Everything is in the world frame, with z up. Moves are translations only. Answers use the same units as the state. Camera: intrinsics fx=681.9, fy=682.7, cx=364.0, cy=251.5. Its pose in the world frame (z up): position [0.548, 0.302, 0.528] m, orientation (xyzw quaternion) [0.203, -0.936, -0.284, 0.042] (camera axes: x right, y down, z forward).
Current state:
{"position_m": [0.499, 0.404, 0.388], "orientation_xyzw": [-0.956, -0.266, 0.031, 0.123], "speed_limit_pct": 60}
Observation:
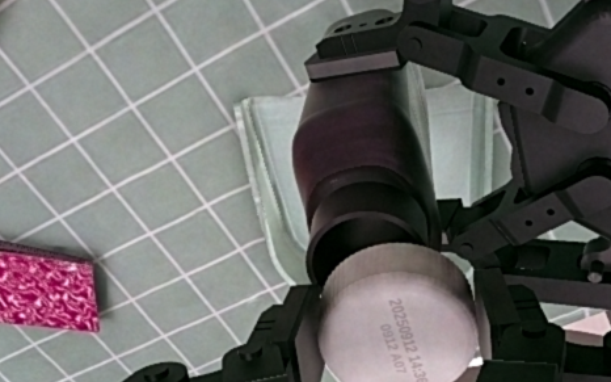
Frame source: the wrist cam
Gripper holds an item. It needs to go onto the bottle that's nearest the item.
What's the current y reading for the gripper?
0.404
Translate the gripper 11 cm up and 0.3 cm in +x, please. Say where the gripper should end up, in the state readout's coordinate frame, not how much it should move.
[0.502, 0.404, 0.498]
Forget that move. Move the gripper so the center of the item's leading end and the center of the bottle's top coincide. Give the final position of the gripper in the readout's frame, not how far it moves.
[0.509, 0.402, 0.377]
